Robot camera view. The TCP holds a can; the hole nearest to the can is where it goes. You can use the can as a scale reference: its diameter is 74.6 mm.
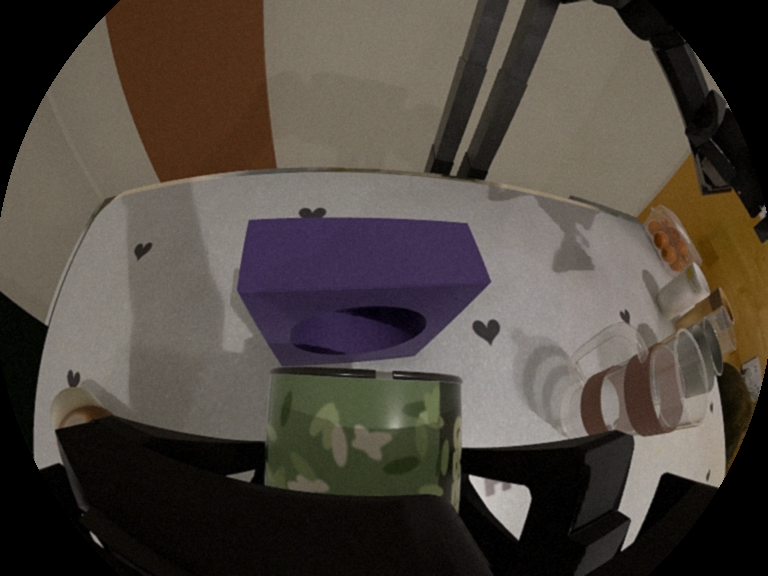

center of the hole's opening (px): (358, 335)
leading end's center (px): (365, 379)
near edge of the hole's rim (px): (354, 306)
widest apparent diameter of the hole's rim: 138 px
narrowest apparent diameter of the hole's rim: 46 px
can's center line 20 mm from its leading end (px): (364, 429)
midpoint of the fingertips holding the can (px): (362, 464)
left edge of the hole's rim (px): (290, 343)
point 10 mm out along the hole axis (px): (360, 353)
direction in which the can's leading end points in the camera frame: [0.03, -0.91, 0.41]
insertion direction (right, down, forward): [-0.15, -0.87, 0.47]
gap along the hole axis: 30.0 mm
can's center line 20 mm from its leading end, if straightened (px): (373, 429)
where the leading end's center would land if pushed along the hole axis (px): (356, 310)
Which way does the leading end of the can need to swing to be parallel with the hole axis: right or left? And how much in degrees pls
10° left
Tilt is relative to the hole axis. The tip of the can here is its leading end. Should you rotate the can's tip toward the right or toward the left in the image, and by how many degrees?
Toward the left, 10°
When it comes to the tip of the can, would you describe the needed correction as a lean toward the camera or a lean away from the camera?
Away
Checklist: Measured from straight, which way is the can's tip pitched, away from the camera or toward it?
The tip is pitched 5° toward the camera.
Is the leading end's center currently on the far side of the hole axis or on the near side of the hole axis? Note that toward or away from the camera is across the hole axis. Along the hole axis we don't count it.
near side
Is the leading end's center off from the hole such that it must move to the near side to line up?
no
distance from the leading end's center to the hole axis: 33.3 mm
